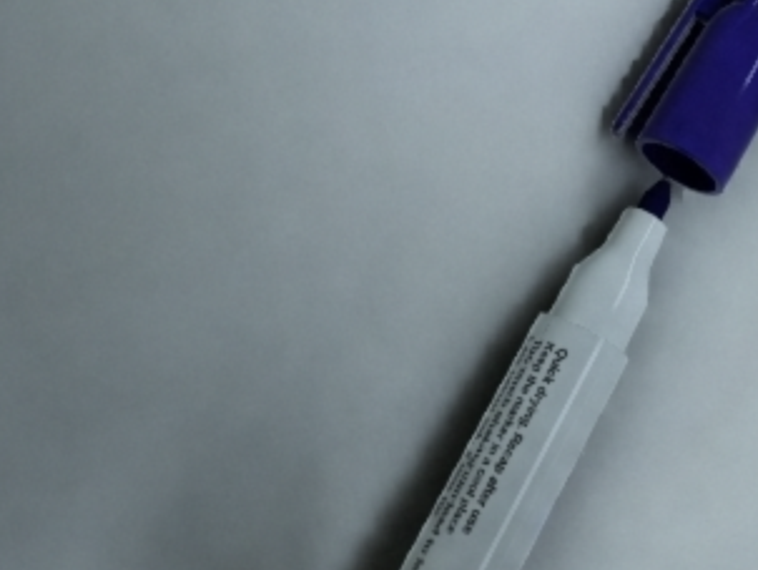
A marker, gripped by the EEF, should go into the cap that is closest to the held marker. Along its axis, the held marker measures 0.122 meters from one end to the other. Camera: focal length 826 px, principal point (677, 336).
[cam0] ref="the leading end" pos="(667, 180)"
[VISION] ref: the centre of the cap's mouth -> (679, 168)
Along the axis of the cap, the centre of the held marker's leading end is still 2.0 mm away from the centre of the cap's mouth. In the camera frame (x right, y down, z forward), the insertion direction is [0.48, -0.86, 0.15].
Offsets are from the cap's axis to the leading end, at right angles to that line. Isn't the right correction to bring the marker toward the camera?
Yes

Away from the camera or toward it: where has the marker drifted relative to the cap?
Away from it

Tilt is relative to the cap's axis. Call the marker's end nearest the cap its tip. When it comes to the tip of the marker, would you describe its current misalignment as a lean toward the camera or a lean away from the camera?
Away

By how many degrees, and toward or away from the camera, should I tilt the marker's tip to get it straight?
5 degrees, toward the camera.

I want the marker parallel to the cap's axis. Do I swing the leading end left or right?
right

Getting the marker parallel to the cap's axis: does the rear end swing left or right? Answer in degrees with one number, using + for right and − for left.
-2

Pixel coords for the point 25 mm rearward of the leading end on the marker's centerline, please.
(594, 317)

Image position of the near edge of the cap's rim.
(686, 155)

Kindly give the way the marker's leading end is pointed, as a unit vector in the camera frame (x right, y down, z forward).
[0.44, -0.87, 0.22]

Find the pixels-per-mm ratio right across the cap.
6.5

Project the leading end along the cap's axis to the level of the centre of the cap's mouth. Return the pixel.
(673, 169)

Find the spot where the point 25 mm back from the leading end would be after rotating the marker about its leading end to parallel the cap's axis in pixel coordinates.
(588, 316)
